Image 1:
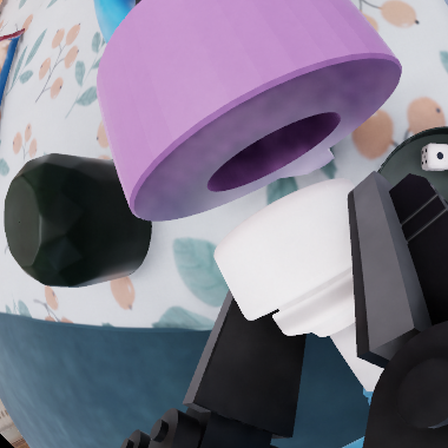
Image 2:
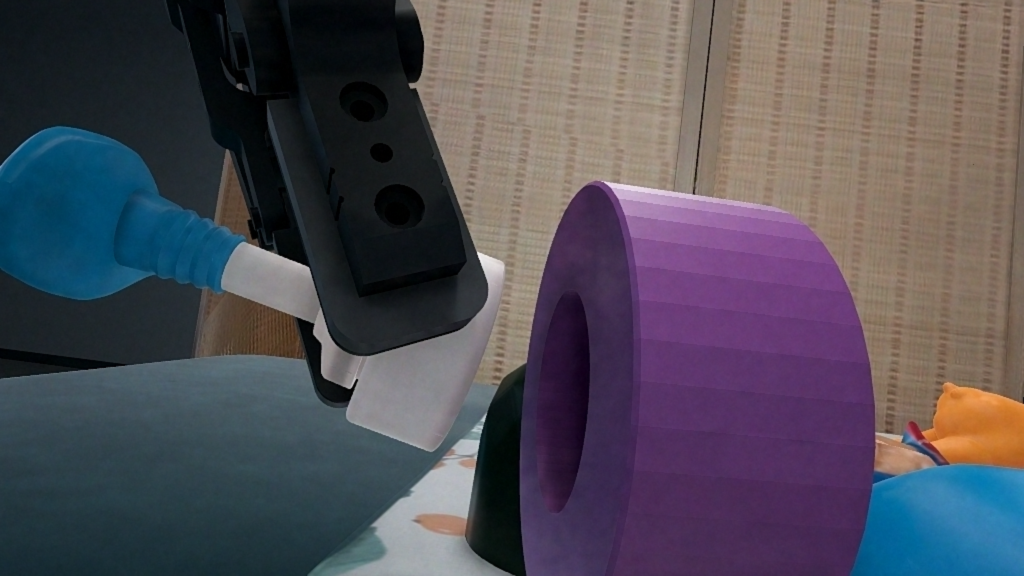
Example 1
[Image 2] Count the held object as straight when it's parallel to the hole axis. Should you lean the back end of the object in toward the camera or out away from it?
away
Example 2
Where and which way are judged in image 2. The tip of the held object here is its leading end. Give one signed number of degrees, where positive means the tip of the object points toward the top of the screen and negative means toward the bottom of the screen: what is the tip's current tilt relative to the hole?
-14.3
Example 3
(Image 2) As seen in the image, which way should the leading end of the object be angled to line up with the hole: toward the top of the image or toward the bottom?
top
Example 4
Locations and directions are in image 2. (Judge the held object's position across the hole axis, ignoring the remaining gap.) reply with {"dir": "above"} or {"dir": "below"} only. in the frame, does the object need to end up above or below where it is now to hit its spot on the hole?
{"dir": "below"}
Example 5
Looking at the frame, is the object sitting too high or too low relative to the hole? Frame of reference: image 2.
Too high
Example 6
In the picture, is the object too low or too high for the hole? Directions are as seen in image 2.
It's too high in the picture.
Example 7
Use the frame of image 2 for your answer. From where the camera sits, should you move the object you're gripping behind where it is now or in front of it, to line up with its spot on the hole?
In front
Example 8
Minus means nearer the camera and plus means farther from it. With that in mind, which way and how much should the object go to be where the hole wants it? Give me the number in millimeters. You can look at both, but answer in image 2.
-4.6 mm
